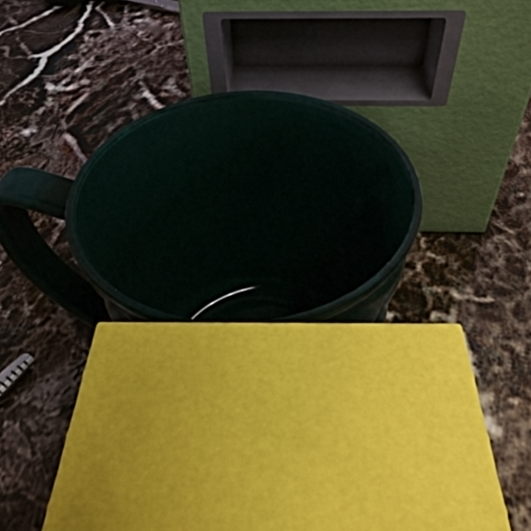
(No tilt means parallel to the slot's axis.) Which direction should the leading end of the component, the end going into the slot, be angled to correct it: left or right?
right

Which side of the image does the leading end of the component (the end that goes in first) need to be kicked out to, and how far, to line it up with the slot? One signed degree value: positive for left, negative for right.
-2°

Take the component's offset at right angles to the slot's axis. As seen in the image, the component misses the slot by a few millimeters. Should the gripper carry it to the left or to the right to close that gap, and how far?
To the right, 12.9 mm
